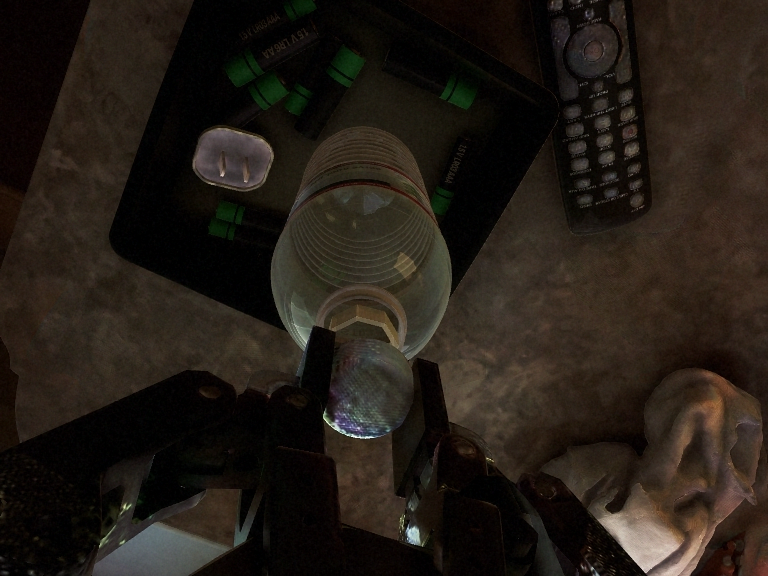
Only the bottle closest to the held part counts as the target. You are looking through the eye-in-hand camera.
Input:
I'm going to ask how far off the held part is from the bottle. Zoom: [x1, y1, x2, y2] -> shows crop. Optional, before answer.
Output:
[290, 270, 460, 440]
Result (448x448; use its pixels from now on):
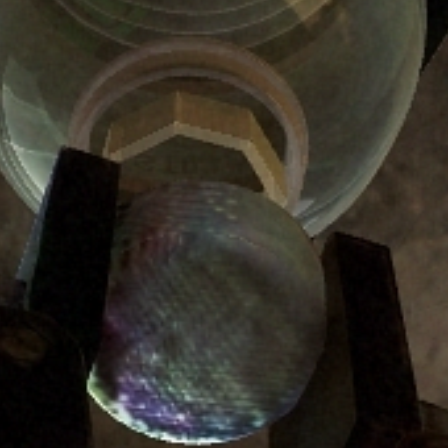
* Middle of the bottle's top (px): (187, 210)
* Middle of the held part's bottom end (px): (199, 288)
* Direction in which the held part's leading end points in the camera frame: [-0.01, -0.42, 0.91]
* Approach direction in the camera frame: [-0.03, -0.41, 0.91]
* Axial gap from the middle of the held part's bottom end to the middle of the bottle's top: 5.1 mm
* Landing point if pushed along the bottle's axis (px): (199, 263)
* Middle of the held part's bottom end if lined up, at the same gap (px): (187, 234)

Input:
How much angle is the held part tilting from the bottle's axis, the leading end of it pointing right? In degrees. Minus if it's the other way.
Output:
+1

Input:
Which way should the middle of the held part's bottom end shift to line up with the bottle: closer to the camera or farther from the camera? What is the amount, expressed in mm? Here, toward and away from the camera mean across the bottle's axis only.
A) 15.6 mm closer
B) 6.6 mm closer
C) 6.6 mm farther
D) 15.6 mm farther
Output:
B

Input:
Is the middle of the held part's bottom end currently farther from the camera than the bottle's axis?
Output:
Yes
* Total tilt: 1°
